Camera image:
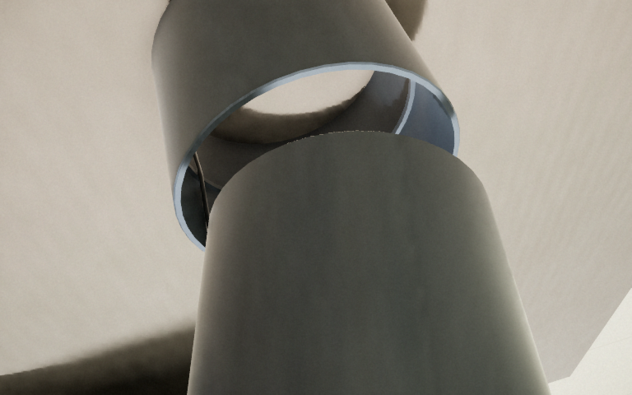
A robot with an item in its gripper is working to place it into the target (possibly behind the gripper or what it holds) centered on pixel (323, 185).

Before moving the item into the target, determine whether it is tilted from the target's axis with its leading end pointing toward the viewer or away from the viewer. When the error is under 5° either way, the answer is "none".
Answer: Away
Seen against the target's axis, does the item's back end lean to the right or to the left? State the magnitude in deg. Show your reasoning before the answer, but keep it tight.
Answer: Leading end at (349, 233)
30 mm back along its center line: (359, 340)
If it were straight, that would be at (391, 339)
The difference has a component of 30.2 px to the left
At about 4.56 px/mm, that's 30.2 / 4.56 = 6.6 mm
Its back end leans asin(6.6 / 30) = 13° that way, so its leading end points to the right
So: Left, 13°
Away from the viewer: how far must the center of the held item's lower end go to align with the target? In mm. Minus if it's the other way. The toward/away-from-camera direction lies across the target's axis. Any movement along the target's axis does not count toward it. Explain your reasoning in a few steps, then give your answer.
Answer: Leading end at (349, 233), target at (323, 185)
Gap along the axis ≈ 30.4 mm
Pushed straight in, it lands at (316, 150)
Its miss has a component of 34.1 px toward the viewer
Scale that way ≈ 2.21 px/mm
Offset = 34.1 / 2.21 = 15.4 mm
So: 15.4
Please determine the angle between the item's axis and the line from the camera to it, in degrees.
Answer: 51°
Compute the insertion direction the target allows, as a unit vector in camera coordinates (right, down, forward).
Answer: [-0.27, -0.74, 0.62]
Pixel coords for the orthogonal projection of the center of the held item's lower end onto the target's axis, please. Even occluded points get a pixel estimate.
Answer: (354, 265)
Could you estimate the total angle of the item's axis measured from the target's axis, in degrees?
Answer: 14°
